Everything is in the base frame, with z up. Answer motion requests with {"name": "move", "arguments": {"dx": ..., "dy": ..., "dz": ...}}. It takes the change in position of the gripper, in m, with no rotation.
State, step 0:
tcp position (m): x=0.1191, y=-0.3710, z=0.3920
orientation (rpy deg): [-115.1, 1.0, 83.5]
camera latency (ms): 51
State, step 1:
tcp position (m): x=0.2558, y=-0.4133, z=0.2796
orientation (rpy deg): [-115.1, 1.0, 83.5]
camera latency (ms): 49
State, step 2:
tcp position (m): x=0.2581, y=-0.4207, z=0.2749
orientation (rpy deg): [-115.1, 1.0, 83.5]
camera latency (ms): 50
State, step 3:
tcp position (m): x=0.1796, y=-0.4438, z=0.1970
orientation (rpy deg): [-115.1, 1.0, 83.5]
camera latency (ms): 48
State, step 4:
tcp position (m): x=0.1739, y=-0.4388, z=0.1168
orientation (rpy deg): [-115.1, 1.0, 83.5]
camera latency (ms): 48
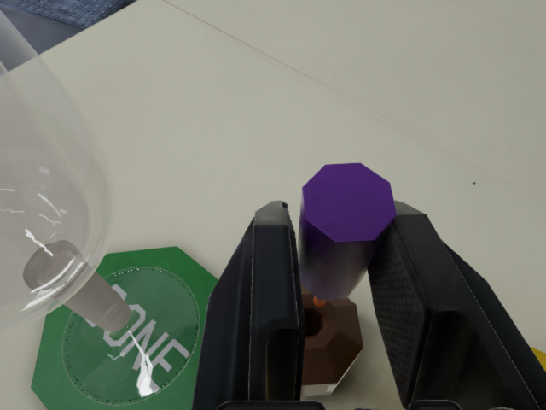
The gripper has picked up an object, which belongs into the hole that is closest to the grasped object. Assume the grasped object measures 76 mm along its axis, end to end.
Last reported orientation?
[-115.1, 1.0, 83.5]
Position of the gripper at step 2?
x=0.2581, y=-0.4207, z=0.2749
